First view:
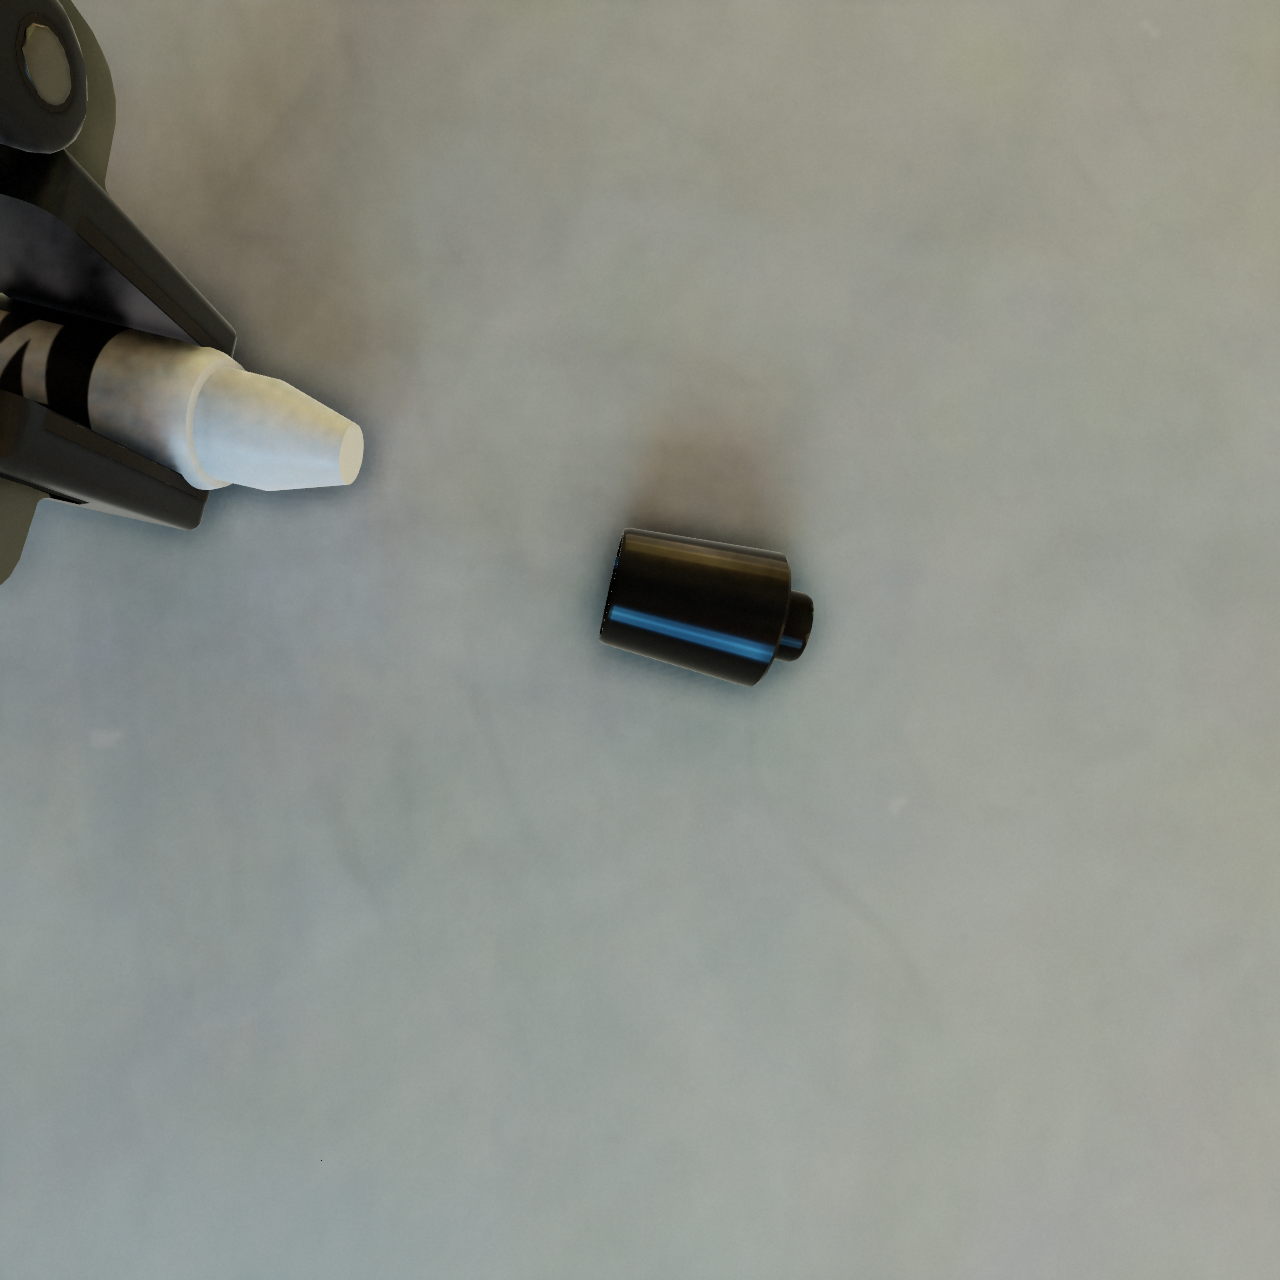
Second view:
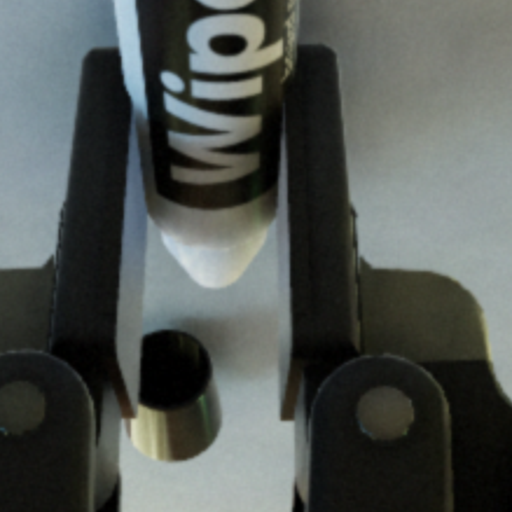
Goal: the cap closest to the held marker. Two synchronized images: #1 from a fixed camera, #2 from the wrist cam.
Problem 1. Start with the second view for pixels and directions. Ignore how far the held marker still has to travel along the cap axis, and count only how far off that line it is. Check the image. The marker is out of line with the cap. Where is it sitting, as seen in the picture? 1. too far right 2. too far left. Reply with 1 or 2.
1
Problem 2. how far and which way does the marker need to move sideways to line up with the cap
8.8 mm left
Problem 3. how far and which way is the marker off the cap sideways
8.8 mm right
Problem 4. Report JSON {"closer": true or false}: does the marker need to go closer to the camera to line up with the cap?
{"closer": false}
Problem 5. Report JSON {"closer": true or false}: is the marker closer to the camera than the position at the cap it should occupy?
{"closer": true}
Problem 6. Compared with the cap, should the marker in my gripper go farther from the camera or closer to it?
It should go farther from the camera.
